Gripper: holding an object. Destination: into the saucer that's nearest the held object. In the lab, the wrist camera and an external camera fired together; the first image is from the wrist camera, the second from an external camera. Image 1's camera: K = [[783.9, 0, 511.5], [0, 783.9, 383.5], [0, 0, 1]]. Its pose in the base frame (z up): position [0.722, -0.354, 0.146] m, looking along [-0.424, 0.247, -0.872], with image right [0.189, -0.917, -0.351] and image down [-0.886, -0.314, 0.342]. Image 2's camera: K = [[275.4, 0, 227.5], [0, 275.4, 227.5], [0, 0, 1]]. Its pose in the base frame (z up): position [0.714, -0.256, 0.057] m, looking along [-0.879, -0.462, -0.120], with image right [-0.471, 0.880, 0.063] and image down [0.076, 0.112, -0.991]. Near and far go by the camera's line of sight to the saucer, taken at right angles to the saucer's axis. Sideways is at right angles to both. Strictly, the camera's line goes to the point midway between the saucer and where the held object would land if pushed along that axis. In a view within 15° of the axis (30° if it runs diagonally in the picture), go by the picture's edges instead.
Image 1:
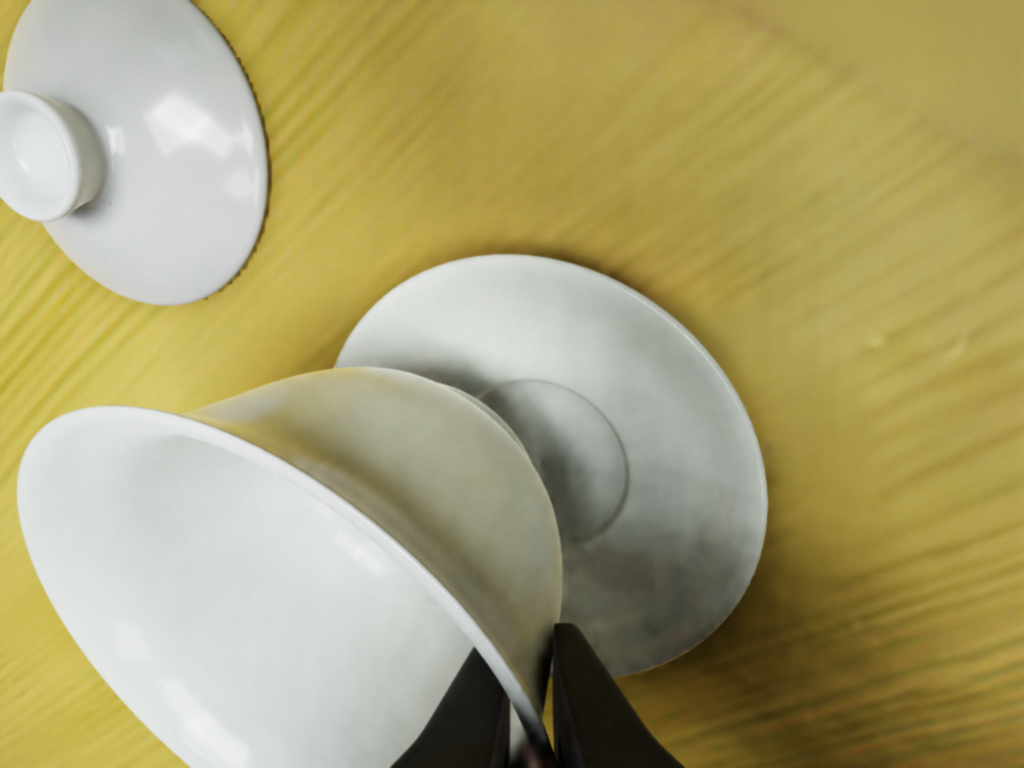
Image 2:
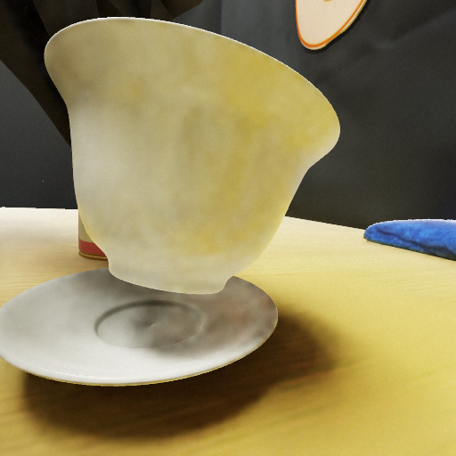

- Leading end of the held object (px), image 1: [448, 464]
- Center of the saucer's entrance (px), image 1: [521, 487]
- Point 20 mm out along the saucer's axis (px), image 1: [482, 539]
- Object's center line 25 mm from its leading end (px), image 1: [373, 553]
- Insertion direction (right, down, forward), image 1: [0.35, -0.34, 0.87]
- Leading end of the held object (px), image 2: [168, 278]
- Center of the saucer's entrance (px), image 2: [153, 297]
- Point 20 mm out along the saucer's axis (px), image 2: [154, 243]
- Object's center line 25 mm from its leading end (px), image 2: [183, 203]
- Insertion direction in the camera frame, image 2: [-0.06, 0.99, 0.12]
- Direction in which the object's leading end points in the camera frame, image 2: [-0.20, 0.98, -0.04]
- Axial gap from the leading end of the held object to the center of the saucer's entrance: 11 mm
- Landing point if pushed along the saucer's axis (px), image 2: [167, 310]
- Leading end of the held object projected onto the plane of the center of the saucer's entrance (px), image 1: [471, 440]
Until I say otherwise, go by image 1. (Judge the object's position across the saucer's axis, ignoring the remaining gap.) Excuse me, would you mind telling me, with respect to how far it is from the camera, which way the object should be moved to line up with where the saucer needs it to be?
Farther from the camera
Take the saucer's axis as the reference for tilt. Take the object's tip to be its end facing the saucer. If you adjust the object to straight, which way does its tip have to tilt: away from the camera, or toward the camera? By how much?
Away from the camera, 12 degrees
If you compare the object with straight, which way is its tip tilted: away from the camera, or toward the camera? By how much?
Toward the camera, 12 degrees
